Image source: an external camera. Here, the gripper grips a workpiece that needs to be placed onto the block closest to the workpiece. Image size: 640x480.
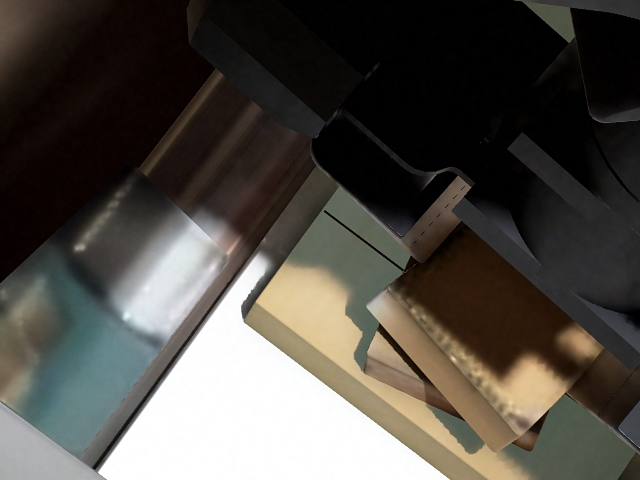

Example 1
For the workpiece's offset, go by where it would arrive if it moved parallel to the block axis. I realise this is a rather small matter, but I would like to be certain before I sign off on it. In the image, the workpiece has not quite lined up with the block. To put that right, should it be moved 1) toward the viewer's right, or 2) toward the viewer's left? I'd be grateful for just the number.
2
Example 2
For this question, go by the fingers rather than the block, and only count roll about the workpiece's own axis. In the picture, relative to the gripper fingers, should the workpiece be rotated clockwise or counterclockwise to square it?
It should be rotated counterclockwise.
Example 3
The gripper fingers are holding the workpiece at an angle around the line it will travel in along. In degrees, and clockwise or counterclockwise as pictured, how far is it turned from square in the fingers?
9.6 degrees, clockwise
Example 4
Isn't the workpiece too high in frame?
No
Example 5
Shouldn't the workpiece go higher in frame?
Yes
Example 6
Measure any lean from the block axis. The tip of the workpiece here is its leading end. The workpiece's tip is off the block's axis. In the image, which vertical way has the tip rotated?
Down
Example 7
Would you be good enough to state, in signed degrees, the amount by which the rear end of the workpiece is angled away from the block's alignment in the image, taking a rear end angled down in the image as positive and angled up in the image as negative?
-1.9°
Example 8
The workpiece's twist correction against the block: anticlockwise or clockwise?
The twist correction is anticlockwise.
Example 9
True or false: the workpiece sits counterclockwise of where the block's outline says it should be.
False.
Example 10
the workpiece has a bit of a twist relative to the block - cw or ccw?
cw
